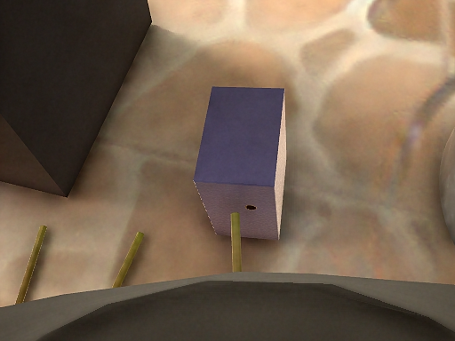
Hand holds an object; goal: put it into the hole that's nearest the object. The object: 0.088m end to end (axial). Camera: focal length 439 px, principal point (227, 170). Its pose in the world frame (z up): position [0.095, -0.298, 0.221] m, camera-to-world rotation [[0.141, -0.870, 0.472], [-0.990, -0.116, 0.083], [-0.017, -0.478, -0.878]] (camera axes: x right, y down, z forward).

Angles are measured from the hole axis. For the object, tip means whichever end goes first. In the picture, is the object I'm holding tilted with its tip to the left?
Yes

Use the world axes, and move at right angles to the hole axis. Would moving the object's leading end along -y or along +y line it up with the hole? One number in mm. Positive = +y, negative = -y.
-6.2

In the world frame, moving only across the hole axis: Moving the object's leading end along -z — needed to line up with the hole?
yes

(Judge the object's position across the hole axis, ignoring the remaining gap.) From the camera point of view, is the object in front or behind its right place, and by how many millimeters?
In front, 4.6 mm

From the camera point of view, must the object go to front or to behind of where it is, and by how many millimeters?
To behind, 4.6 mm

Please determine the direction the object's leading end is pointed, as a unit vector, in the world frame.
[0.99, 0.15, 0.00]

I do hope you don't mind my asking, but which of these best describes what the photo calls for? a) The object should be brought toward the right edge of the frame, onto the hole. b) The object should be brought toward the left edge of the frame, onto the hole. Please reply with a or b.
a

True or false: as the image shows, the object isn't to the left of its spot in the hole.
False

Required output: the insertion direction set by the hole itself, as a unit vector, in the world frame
[1.00, 0.00, 0.00]

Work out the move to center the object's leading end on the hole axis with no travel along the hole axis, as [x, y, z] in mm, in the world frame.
[0.0, -6.2, -4.8]

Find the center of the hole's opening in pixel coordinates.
(250, 207)

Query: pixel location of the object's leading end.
(235, 213)

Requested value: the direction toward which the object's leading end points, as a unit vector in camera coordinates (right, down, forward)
[-0.01, -0.88, 0.47]

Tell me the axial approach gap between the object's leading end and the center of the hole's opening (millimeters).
6.0 mm

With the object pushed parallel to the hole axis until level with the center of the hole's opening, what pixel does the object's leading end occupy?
(237, 201)

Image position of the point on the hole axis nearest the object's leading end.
(249, 219)

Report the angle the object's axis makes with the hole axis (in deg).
9 degrees

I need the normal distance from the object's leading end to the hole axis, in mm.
7.8 mm
